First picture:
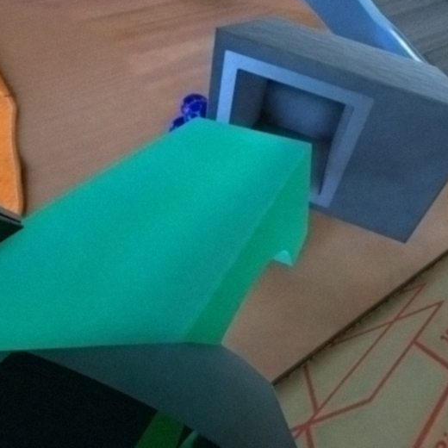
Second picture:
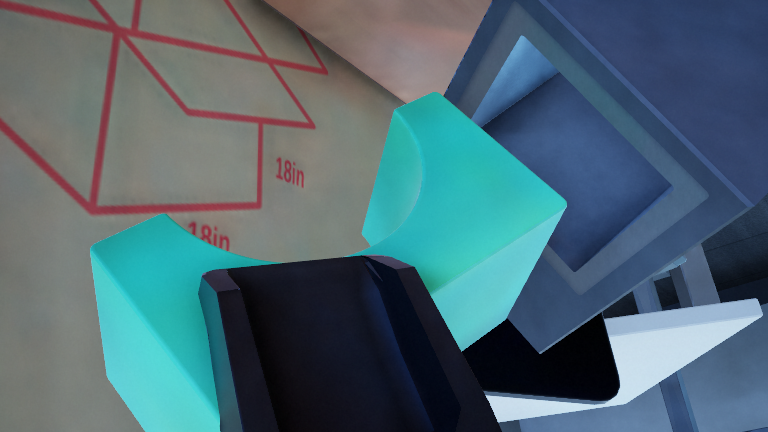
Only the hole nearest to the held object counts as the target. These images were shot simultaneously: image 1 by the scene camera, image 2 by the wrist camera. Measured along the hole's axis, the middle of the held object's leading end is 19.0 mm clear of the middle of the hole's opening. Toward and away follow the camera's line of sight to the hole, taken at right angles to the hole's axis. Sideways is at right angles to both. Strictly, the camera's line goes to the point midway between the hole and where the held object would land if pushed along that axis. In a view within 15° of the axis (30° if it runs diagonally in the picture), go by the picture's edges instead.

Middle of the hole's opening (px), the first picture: (281,136)
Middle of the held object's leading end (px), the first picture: (254,176)
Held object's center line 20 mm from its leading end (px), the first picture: (200,239)
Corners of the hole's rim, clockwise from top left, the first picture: (237,67), (355,107), (319,195), (222,160)
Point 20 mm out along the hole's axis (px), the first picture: (259,174)
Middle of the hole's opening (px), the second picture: (550,164)
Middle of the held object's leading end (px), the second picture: (473,208)
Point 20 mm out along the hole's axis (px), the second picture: (475,223)
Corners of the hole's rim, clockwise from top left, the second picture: (521,33), (675,188), (574,273), (455,145)
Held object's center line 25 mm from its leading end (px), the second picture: (362,273)
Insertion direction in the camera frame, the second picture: [0.73, -0.53, 0.44]
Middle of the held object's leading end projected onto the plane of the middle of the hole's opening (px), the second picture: (546,152)
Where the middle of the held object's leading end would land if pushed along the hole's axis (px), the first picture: (276,140)
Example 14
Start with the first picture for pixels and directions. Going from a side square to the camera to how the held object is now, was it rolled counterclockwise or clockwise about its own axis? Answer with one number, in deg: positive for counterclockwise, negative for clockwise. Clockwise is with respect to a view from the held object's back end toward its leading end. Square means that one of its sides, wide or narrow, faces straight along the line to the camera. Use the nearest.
33
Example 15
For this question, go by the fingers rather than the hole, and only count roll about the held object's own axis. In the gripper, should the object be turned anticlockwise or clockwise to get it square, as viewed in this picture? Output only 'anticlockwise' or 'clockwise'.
clockwise
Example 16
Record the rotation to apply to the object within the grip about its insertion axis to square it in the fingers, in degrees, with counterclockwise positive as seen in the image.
-8°
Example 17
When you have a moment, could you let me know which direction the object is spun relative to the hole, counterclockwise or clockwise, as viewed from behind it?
Counterclockwise
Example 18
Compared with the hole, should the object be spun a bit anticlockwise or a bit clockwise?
clockwise
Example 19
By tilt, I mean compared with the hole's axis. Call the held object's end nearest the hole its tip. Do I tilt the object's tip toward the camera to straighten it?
No.
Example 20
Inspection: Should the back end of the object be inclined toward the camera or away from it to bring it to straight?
The back end should be inclined 6° toward the camera.
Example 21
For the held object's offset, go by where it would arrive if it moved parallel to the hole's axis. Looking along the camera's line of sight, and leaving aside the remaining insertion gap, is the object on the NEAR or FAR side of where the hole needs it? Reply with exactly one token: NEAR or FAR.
FAR
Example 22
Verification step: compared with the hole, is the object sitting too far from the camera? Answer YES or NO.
YES
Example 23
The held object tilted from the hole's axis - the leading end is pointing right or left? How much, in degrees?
Right, 7°
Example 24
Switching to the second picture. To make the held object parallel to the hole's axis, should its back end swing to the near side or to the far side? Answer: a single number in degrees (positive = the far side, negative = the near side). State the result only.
8
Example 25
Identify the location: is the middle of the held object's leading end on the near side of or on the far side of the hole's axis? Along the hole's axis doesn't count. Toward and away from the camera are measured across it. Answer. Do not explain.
Near side
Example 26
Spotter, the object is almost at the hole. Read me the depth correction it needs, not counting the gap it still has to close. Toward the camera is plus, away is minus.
-1.1 mm
